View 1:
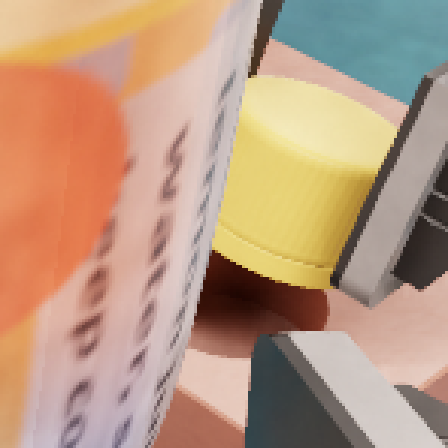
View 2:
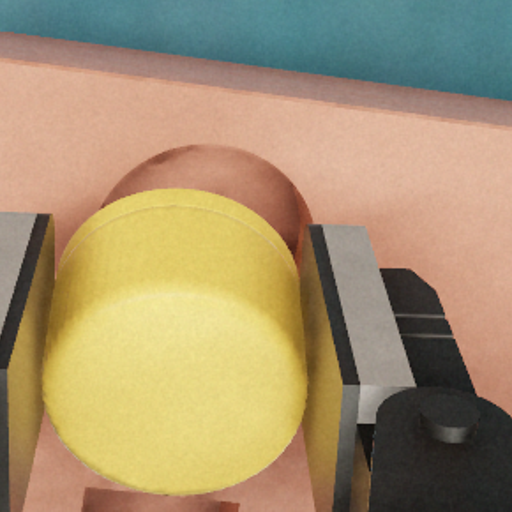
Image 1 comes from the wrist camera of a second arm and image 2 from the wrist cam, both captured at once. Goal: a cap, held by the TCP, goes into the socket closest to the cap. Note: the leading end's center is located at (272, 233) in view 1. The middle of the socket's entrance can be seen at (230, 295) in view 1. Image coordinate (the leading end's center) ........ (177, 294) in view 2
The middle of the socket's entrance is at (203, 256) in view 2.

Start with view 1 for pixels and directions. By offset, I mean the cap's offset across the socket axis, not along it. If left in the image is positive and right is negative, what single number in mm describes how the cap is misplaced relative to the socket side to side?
-4.6 mm
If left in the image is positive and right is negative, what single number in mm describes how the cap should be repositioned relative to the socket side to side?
+4.6 mm
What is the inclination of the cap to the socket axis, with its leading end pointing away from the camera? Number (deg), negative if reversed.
-10
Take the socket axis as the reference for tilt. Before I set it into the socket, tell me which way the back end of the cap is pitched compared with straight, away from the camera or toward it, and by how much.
Away from the camera by 10°
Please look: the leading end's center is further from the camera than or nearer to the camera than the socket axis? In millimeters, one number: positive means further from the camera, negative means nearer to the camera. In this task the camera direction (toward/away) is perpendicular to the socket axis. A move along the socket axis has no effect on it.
-2.5
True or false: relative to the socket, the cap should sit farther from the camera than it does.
True
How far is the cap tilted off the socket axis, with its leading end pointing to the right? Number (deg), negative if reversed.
-12
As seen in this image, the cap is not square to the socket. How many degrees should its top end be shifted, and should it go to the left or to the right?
12 degrees, to the left
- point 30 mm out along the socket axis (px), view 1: (259, 143)
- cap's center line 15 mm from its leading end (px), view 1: (311, 150)
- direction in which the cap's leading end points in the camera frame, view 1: [-0.27, 0.81, 0.52]
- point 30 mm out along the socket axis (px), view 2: (235, 341)
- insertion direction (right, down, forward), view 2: [-0.07, -0.20, 0.98]
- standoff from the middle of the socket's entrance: 15.6 mm
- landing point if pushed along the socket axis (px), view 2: (165, 253)
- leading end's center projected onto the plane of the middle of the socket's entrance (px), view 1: (256, 310)
